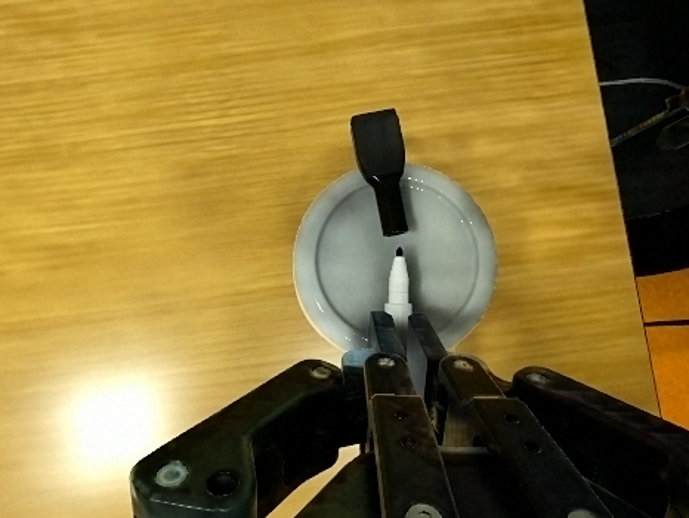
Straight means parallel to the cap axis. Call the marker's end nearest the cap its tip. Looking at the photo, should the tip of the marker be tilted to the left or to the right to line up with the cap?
To the left.
